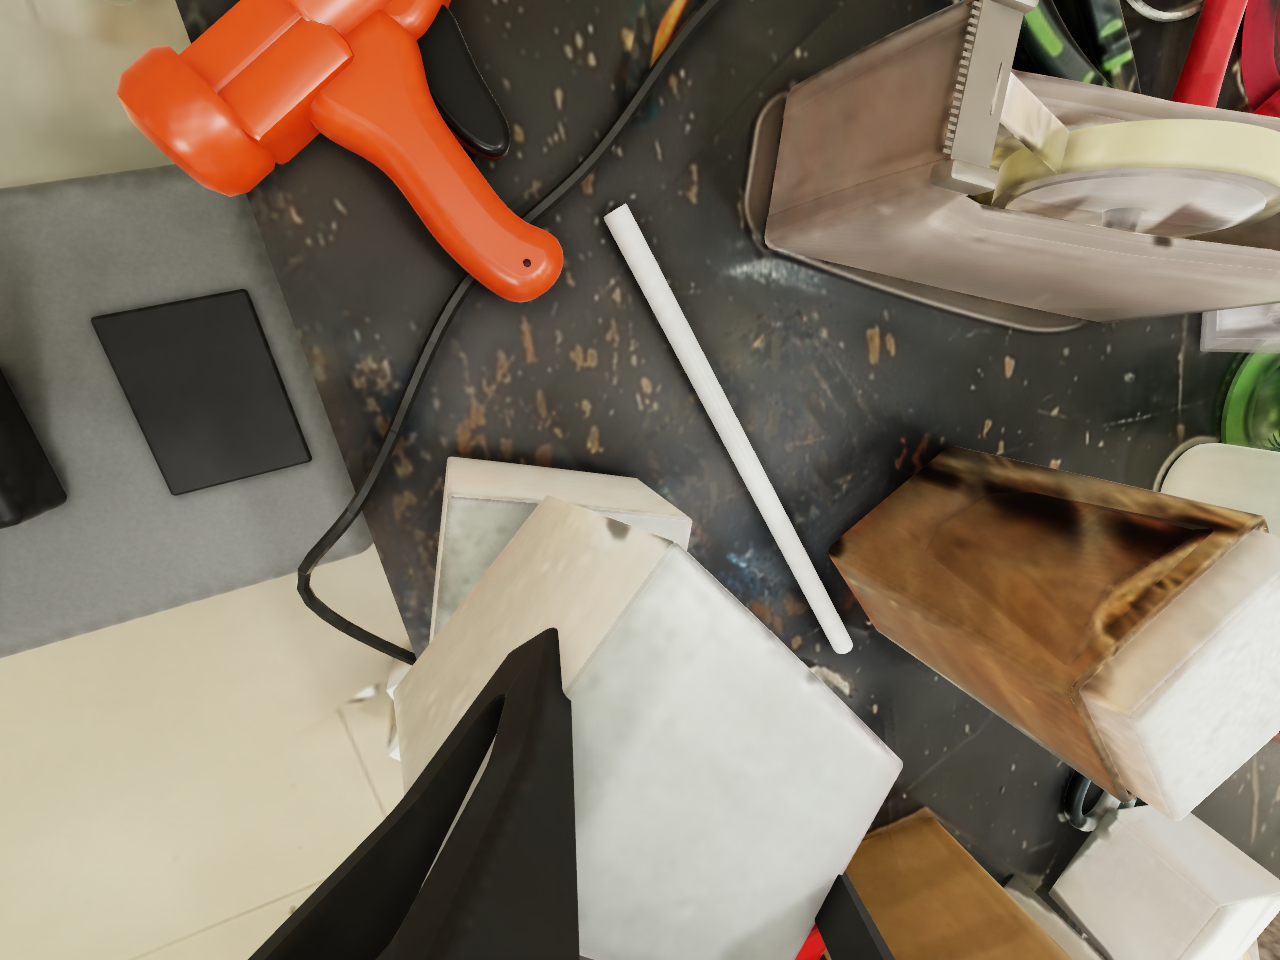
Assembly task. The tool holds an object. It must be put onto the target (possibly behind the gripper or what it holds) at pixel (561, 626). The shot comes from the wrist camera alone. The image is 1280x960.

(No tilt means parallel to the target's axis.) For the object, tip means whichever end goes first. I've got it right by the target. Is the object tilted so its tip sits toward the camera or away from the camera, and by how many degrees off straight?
Tip away from the camera, 5°
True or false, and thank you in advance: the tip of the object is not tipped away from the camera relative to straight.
False
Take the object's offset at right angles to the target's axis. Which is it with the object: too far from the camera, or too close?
Too far from the camera, 3 mm.
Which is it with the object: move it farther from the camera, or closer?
Move it closer to the camera, 3 mm.
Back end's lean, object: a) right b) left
a
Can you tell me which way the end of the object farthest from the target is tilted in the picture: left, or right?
Right
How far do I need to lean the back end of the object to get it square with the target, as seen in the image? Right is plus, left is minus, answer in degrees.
-10°
